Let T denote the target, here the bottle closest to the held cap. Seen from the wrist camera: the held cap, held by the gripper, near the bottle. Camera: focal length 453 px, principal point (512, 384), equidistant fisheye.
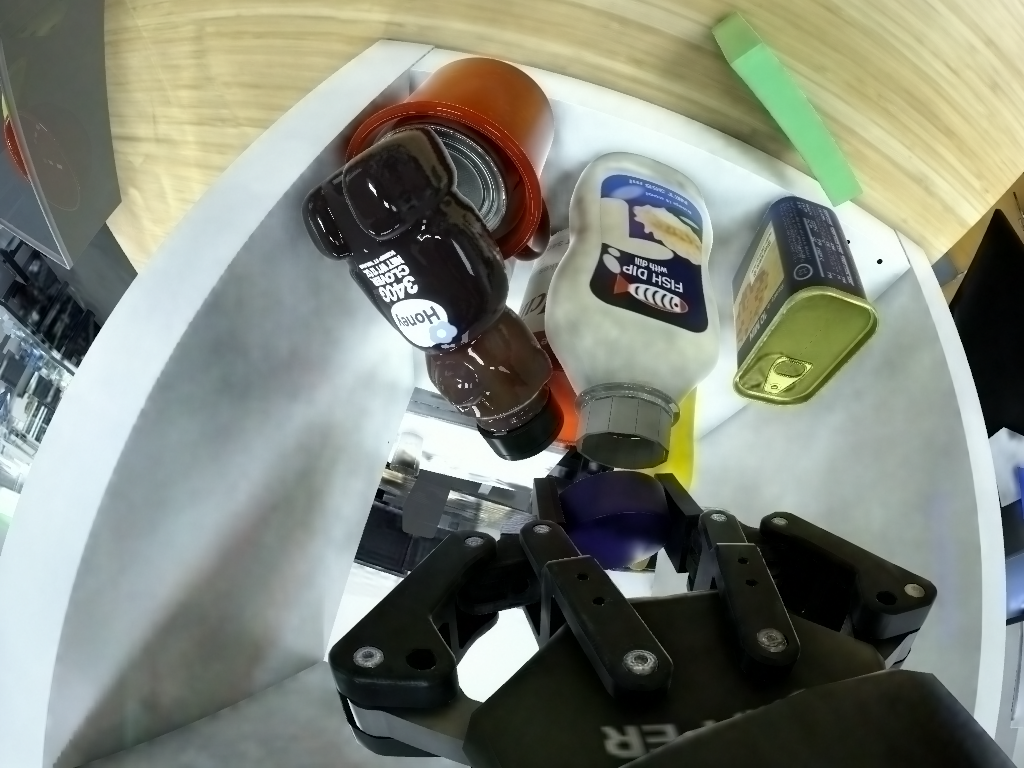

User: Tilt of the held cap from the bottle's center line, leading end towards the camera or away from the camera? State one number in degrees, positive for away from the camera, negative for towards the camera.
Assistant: 19
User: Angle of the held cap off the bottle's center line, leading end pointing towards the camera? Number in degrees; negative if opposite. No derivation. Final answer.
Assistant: -19
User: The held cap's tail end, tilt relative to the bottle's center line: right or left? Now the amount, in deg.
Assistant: 16° right
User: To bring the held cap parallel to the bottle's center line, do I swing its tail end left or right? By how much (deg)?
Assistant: 16° left
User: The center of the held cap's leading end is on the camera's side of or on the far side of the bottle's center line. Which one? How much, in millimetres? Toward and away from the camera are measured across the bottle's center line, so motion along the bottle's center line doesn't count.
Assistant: 2.9 mm to the far side
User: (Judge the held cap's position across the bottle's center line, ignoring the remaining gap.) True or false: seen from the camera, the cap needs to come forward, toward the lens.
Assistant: True
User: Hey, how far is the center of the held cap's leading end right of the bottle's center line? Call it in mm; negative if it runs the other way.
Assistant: -1.9
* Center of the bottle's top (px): (621, 451)
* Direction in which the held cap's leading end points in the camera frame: [0.00, -0.65, 0.76]
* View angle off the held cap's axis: 57°
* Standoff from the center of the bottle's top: 19.7 mm
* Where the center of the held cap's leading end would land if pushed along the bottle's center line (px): (616, 454)
